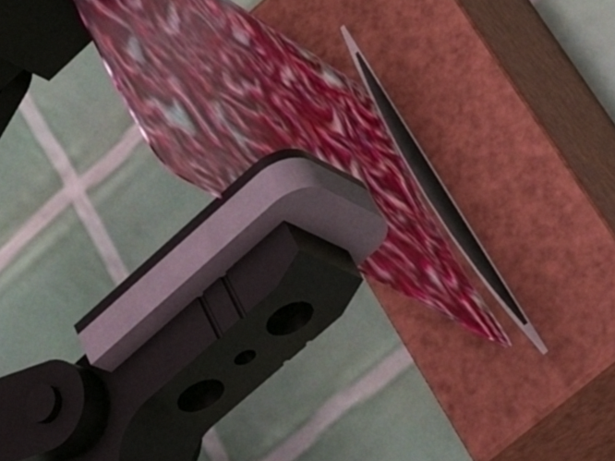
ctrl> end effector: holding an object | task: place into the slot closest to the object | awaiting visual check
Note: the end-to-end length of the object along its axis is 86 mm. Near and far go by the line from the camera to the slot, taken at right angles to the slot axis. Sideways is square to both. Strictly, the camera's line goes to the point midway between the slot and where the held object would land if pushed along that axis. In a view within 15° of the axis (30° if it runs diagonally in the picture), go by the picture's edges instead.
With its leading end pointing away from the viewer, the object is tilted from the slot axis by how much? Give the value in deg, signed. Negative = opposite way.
-5.2

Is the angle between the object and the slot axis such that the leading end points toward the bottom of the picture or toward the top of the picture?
down

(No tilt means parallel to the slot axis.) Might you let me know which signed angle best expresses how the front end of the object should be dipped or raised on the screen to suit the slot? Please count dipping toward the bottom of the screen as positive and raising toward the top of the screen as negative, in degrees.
-3.3°

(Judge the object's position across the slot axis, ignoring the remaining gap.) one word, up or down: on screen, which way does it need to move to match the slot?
up

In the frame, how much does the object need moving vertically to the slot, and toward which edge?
4.1 mm, toward the top edge

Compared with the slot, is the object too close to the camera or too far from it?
Too close

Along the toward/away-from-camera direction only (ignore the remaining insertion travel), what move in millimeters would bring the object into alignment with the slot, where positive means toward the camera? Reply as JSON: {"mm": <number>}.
{"mm": -7.1}

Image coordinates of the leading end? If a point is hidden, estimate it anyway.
(436, 218)

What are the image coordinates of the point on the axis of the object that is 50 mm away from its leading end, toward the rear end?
(250, 109)

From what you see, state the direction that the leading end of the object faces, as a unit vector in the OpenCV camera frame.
[0.54, 0.31, 0.78]

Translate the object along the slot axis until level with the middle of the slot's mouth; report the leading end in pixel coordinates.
(455, 227)

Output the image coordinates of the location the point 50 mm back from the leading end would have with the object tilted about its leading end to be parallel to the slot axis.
(263, 138)

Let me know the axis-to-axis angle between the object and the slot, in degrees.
6.1°
